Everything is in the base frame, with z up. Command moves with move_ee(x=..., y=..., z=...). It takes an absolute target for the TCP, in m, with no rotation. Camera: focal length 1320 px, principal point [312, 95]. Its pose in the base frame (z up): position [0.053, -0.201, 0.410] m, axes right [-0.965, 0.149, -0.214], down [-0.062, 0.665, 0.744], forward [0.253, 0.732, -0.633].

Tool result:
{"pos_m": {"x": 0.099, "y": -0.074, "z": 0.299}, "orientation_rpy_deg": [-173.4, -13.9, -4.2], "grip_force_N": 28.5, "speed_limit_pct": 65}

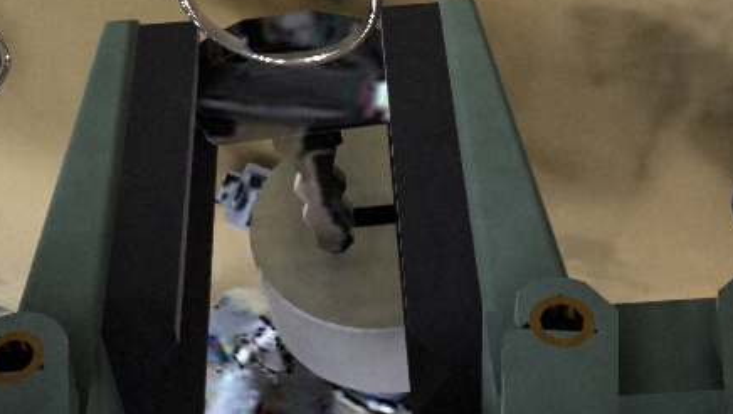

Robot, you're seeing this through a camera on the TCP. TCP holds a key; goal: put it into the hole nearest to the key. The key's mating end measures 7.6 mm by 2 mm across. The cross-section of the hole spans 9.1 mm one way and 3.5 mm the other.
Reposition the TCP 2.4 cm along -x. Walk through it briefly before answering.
Now at {"x": 0.099, "y": -0.074, "z": 0.299}
Move by {"x": -0.024, "y": 0.000, "z": 0.000}
x: 0.099 - 0.024 = 0.075
y: -0.074 + 0.000 = -0.074
z: 0.299 + 0.000 = 0.299
Final answer: move_ee(x=0.075, y=-0.074, z=0.299)
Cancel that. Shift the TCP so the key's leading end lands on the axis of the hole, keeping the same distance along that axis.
move_ee(x=0.094, y=-0.074, z=0.291)
